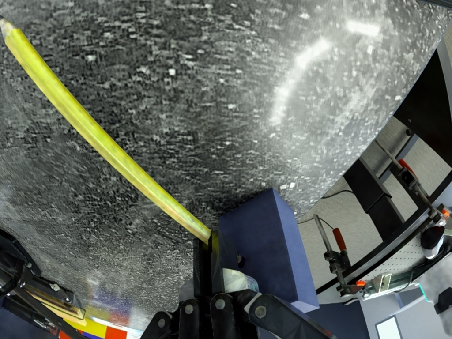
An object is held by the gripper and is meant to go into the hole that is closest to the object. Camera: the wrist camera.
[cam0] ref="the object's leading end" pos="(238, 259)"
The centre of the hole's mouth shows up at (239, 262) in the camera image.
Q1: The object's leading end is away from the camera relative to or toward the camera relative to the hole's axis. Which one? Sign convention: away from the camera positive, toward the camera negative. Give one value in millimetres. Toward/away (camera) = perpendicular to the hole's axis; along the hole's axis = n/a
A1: -0.6

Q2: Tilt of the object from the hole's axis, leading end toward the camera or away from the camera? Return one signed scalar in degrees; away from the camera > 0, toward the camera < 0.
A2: 10

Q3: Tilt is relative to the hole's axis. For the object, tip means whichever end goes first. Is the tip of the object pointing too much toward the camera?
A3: No

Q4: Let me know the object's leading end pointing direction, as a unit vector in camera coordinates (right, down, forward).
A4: [0.49, 0.64, 0.59]

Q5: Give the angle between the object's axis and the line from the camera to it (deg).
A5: 35 degrees

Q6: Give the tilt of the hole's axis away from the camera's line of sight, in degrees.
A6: 43 degrees

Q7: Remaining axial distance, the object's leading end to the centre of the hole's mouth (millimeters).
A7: 3.7 mm

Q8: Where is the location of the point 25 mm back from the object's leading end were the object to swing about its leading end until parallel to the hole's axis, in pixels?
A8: (214, 245)

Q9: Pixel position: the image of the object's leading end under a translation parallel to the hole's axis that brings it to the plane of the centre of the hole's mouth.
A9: (241, 261)

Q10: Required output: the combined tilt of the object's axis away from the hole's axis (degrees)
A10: 11 degrees
